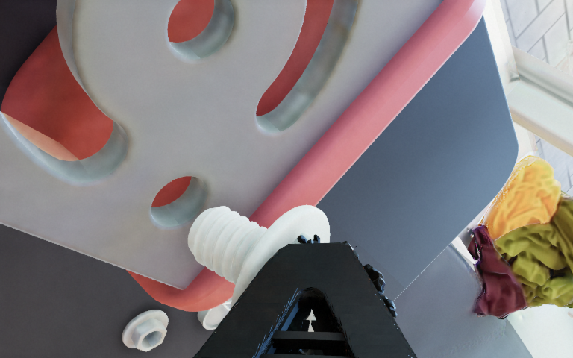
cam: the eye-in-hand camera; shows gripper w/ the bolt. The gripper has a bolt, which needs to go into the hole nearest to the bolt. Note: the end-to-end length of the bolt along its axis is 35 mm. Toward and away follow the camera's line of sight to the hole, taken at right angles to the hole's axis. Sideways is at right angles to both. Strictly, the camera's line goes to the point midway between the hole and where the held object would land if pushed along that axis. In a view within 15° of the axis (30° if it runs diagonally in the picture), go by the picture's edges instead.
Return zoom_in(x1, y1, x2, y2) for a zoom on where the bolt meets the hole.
zoom_in(90, 120, 290, 320)
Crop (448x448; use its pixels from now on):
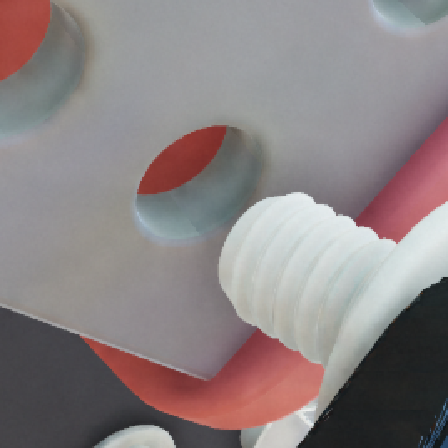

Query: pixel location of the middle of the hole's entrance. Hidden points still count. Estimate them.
(201,185)

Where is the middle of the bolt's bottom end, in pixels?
(260,247)

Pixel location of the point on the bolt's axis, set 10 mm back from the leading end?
(328,286)

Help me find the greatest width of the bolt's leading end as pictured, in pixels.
125

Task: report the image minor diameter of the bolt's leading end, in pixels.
67

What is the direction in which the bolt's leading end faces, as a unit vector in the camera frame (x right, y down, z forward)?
[-0.79, -0.38, 0.48]

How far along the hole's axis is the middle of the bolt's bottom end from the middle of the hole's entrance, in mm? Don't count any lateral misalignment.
9.5 mm

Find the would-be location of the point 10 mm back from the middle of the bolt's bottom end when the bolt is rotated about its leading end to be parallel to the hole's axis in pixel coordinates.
(306,303)

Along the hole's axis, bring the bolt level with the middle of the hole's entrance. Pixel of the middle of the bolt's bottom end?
(219,197)

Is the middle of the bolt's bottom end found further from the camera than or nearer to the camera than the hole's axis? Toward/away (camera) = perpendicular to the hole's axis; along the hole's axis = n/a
Further

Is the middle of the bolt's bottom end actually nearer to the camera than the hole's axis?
No

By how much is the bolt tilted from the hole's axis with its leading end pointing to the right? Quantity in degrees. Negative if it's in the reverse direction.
-17

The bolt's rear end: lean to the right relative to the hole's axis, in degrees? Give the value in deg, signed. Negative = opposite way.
+17
